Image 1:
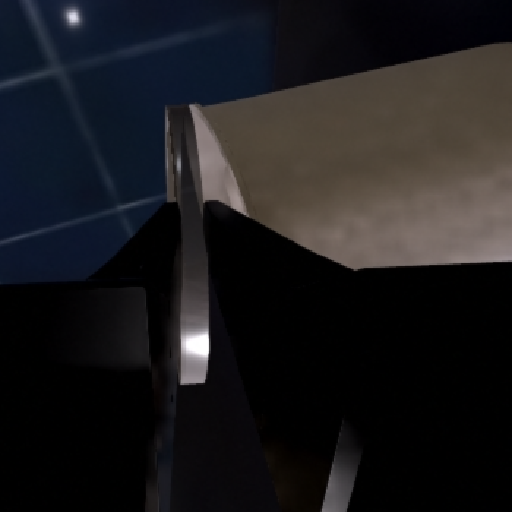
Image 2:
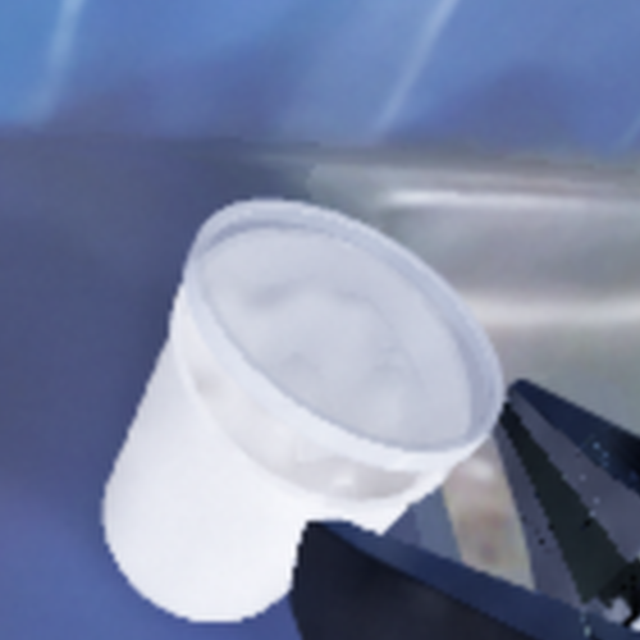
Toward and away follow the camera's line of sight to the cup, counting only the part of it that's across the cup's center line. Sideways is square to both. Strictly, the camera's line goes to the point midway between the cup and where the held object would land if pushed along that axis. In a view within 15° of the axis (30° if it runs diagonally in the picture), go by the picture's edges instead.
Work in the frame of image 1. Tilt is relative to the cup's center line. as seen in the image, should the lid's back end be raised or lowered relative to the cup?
it should be lowered.

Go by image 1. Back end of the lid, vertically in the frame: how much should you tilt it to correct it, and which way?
14°, down

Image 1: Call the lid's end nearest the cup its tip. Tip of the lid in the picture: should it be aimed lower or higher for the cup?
higher
